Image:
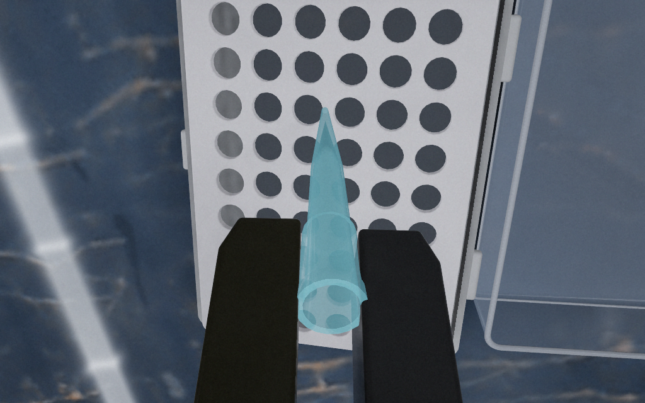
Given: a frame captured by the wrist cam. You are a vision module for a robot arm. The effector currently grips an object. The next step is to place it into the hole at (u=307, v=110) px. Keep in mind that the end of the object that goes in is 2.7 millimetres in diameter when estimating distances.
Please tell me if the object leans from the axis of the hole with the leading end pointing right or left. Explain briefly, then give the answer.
Leading end at [324, 110]
50 mm back along its center line: [328, 222]
If it were straight, that would be at [273, 170]
The difference has a component of 52.7 px right
At about 6.31 px/mm, that's 52.7 / 6.31 = 8.4 mm
Its back end leans asin(8.4 / 50) = 10° that way, so its leading end points left
Answer: left
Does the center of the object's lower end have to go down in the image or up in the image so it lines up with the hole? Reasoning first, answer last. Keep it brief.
Leading end at [324, 110], hole at [307, 110]
Gap along the axis ≈ 2.8 mm
Pushed straight in, it lands at [326, 108]
Its miss has a component of 2.9 px up in the image
Scale that way ≈ 3.97 px/mm
Offset = 2.9 / 3.97 = 0.7 mm
Answer: down
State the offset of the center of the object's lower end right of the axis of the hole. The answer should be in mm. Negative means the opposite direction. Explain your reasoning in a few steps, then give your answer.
Leading end at [324, 110], hole at [307, 110]
Gap along the axis ≈ 2.8 mm
Pushed straight in, it lands at [326, 108]
Its miss has a component of 19.2 px right
Scale that way ≈ 3.92 px/mm
Offset = 19.2 / 3.92 = 4.9 mm
Answer: 4.9
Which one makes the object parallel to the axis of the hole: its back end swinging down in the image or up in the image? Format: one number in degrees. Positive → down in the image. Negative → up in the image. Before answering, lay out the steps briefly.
Leading end at [324, 110]
50 mm back along its center line: [328, 222]
If it were straight, that would be at [273, 170]
The difference has a component of 52.3 px down in the image
At about 6.02 px/mm, that's 52.3 / 6.02 = 8.7 mm
Its back end leans asin(8.7 / 50) = 10° that way, so its leading end points up in the image
Answer: -10
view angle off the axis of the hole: 15 degrees
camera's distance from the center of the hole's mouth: 12.7 cm
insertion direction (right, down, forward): [0.16, -0.35, 0.92]
